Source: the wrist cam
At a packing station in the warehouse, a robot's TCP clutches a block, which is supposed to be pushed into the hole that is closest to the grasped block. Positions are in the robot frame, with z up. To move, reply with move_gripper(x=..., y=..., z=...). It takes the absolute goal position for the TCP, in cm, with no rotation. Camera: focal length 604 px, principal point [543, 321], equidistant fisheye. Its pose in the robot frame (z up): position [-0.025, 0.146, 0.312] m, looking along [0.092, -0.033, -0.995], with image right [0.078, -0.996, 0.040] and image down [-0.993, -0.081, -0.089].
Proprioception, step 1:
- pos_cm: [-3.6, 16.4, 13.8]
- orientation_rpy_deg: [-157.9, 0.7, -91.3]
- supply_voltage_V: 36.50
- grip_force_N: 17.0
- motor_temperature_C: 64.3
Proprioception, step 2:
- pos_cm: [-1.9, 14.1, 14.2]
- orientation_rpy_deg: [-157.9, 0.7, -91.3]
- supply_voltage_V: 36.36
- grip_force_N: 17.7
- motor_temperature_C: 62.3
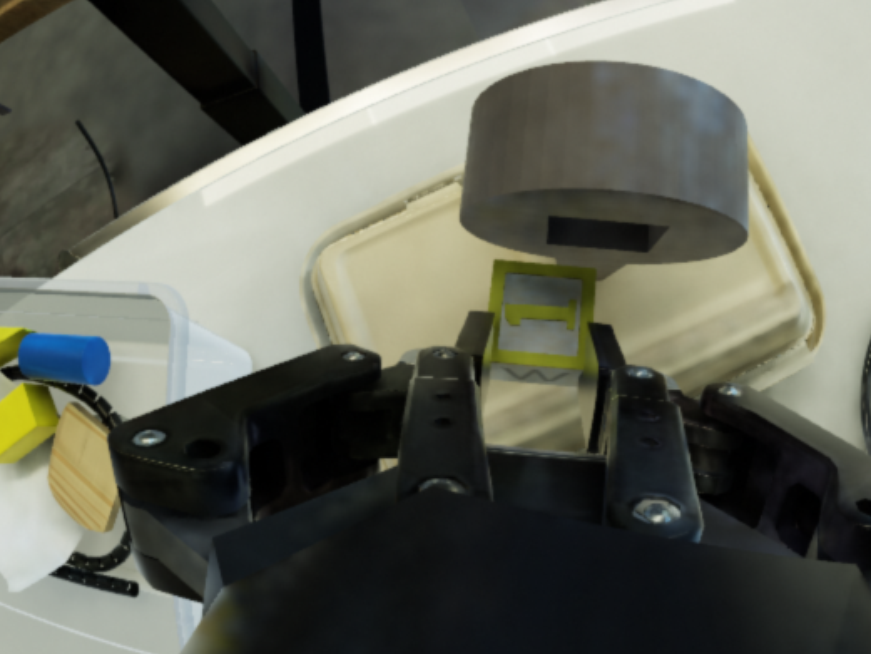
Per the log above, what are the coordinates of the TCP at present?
[-1.9, 14.1, 14.2]

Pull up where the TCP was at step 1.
[-3.6, 16.4, 13.8]

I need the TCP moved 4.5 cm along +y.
move_gripper(x=-1.9, y=18.6, z=14.2)
